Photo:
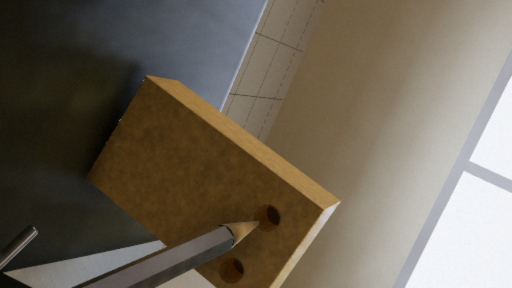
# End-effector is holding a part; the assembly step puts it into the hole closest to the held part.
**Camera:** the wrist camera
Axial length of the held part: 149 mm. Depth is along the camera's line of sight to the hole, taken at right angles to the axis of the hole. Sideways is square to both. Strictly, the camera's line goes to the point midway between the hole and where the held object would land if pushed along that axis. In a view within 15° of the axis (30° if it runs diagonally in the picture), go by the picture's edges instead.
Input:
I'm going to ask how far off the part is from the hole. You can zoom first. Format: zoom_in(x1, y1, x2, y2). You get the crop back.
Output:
zoom_in(180, 148, 320, 288)
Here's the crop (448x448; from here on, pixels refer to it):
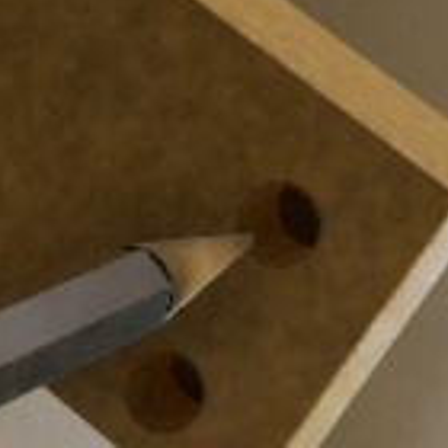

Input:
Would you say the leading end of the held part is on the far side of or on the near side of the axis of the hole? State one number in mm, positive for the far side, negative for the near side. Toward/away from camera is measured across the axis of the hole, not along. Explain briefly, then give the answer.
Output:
Leading end at (249, 238), hole at (277, 224)
Gap along the axis ≈ 7.4 mm
Pushed straight in, it lands at (276, 226)
Its miss has a component of 1.1 px to the far side
Scale that way ≈ 10.62 px/mm
Offset = 1.1 / 10.62 = 0.1 mm
So: +0.1

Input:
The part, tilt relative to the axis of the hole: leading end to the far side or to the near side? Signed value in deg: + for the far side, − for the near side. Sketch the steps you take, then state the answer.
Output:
Leading end at (249, 238)
30 mm back along its center line: (24, 342)
If it were straight, that would be at (108, 298)
The difference has a component of 101.8 px to the far side
At about 12.67 px/mm, that's 101.8 / 12.67 = 8.0 mm
Its tail end leans asin(8.0 / 30) = 15° that way, so its leading end points to the near side
So: -15
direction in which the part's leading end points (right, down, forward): [0.54, -0.14, 0.83]
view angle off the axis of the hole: 20°
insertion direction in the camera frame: [0.33, -0.02, 0.94]
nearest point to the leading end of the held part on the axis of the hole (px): (249, 236)
